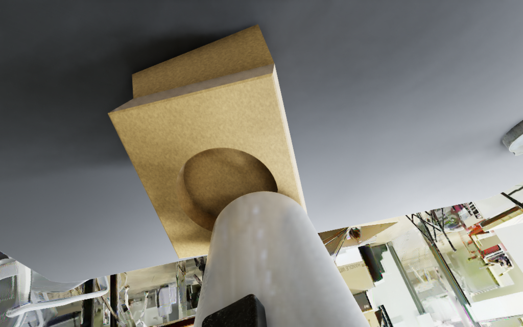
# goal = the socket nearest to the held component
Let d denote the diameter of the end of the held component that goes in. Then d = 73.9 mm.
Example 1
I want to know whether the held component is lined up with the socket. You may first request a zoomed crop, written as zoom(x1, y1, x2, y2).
zoom(100, 57, 370, 327)
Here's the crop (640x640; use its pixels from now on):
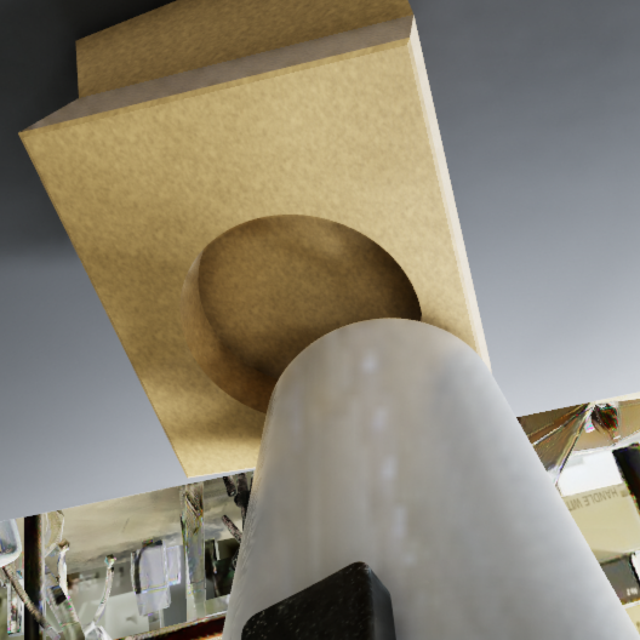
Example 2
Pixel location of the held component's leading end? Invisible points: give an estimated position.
[384, 418]
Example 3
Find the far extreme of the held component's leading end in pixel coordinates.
[365, 510]
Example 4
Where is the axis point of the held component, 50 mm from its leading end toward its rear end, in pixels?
[403, 537]
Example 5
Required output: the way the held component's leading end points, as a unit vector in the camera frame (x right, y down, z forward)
[-0.09, -0.36, 0.93]
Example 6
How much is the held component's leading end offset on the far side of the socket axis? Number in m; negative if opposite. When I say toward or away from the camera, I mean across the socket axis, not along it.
0.0220
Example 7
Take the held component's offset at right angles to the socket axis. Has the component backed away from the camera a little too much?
Yes
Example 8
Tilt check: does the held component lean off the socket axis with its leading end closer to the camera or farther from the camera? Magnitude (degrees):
farther, 7.2°
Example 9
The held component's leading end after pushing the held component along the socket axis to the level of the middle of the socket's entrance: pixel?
[385, 400]
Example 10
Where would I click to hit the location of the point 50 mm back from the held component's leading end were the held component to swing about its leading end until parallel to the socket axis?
[371, 552]
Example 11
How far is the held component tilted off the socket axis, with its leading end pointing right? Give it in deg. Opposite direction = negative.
-7.8
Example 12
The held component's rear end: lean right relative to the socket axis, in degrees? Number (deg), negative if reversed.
7.8
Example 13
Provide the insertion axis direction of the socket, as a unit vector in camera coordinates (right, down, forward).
[0.06, -0.45, 0.89]
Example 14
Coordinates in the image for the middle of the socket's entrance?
[300, 326]
